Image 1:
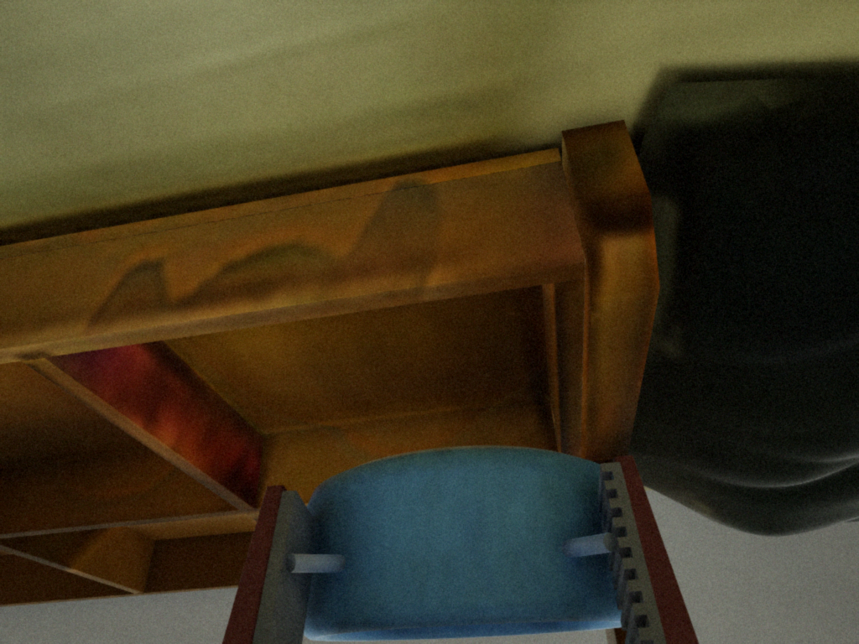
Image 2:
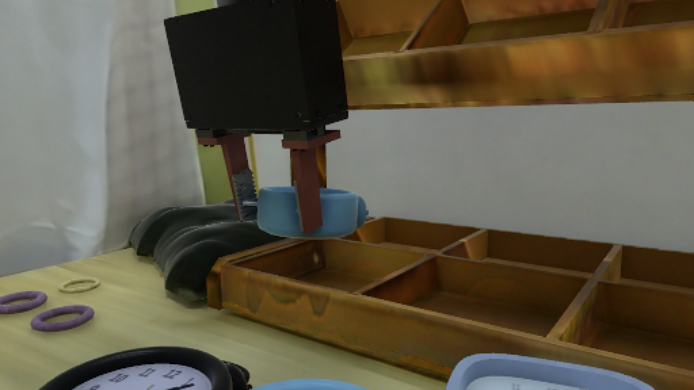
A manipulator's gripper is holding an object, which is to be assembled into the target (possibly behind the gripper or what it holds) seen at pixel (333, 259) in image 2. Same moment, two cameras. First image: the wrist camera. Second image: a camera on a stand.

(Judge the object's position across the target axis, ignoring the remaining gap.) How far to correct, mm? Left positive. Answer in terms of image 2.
-23 mm
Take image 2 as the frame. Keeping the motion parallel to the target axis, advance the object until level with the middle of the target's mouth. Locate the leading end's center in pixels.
(307, 253)
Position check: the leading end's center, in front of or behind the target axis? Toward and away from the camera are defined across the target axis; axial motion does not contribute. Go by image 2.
Behind
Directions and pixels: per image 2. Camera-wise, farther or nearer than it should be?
Farther
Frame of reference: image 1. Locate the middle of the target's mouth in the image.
(358, 430)
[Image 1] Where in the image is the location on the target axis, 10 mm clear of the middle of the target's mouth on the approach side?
(357, 461)
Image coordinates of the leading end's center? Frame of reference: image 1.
(462, 485)
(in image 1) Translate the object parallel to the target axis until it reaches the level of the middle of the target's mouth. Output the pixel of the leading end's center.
(458, 421)
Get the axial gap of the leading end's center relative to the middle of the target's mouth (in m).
0.020 m
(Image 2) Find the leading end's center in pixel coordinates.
(306, 232)
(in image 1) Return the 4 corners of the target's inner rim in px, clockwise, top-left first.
(41, 357), (555, 282), (563, 477), (254, 509)
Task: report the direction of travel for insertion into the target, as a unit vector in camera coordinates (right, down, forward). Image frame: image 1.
[-0.03, -0.82, 0.57]
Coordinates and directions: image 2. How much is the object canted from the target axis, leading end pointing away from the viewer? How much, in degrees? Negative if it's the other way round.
-3.8
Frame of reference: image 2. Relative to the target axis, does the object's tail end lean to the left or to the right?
Right
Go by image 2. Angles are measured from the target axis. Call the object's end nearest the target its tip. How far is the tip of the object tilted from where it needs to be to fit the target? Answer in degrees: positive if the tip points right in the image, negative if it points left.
-4.1°
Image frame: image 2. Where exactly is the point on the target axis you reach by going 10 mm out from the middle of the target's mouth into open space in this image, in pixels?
(333, 248)
